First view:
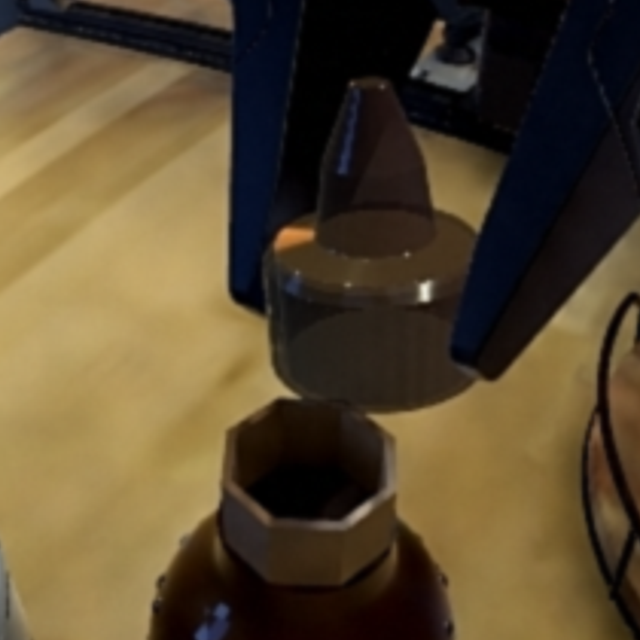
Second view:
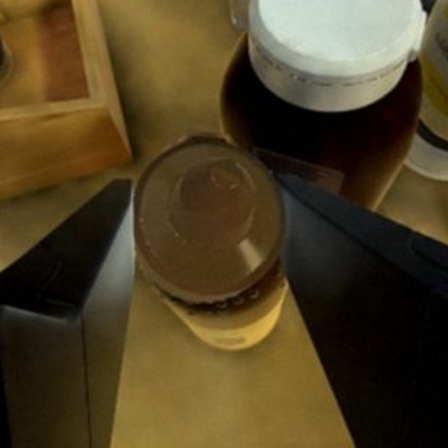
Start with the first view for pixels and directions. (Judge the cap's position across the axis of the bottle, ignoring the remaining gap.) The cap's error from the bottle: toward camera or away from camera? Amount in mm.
Away from camera, 14.3 mm.
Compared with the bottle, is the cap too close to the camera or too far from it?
Too far
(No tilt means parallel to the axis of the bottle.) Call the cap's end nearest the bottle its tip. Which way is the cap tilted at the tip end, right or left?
Right
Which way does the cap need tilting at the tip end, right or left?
Left
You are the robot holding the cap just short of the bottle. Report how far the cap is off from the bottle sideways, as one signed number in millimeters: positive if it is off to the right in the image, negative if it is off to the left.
+8.5 mm
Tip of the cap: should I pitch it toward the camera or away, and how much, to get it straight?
Away, 11°
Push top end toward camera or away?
toward
